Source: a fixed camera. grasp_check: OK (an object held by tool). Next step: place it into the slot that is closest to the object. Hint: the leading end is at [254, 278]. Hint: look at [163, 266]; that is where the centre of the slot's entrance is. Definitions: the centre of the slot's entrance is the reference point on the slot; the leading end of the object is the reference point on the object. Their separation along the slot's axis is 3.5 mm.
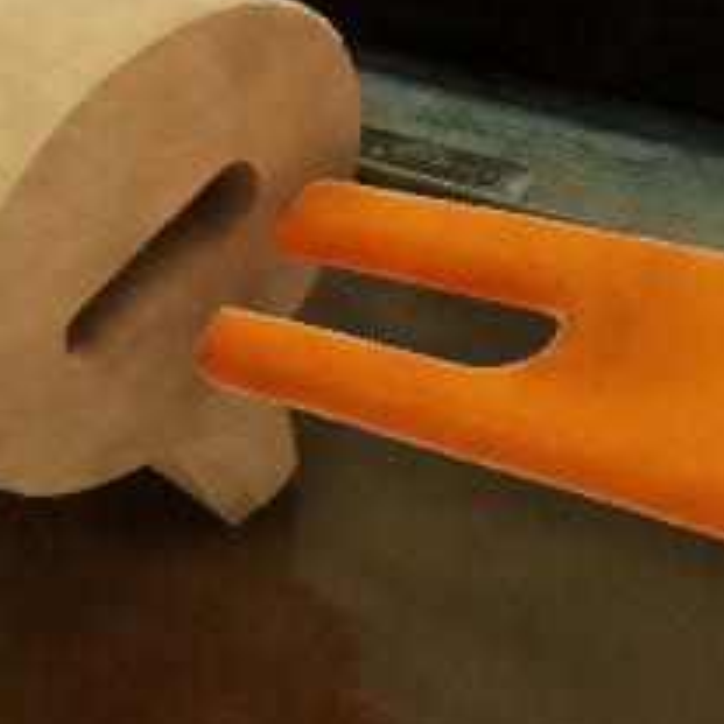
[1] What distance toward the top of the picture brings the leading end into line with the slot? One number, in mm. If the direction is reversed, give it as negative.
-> -2.9

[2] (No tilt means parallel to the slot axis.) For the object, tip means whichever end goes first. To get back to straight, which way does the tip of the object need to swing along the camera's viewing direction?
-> Toward the camera

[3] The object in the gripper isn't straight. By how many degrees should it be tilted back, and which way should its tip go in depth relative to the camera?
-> 7°, tip toward the camera

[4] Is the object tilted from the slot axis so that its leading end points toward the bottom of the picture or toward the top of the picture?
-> Down

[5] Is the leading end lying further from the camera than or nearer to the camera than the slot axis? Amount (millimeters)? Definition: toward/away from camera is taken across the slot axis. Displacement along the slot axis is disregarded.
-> Further, 6.9 mm

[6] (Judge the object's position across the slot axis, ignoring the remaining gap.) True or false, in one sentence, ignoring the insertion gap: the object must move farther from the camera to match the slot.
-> False, it must not move farther from the camera.
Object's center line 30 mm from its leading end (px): [640, 371]
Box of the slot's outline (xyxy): [64, 161, 257, 368]
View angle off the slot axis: 59°
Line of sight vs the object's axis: 56°
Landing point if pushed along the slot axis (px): [220, 259]
